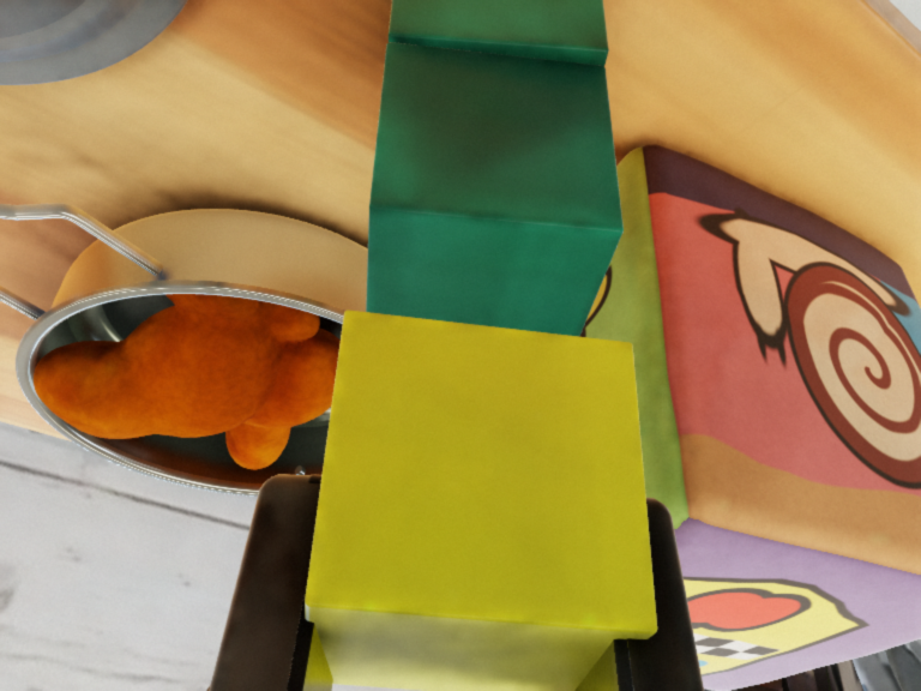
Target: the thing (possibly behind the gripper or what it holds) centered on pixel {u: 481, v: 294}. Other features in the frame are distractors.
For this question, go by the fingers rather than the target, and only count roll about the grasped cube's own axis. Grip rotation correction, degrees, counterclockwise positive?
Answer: +6°
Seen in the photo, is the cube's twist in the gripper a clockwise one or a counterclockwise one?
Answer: It's a clockwise twist.
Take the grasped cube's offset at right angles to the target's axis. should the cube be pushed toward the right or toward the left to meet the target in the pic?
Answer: toward the right
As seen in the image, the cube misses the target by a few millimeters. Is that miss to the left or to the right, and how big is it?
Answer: To the left, 1 mm
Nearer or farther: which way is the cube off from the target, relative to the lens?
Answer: Nearer
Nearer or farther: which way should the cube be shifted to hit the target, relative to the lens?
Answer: Farther
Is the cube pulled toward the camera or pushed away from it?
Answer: pulled
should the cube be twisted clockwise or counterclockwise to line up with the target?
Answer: counterclockwise
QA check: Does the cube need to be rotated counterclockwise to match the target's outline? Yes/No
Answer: Yes
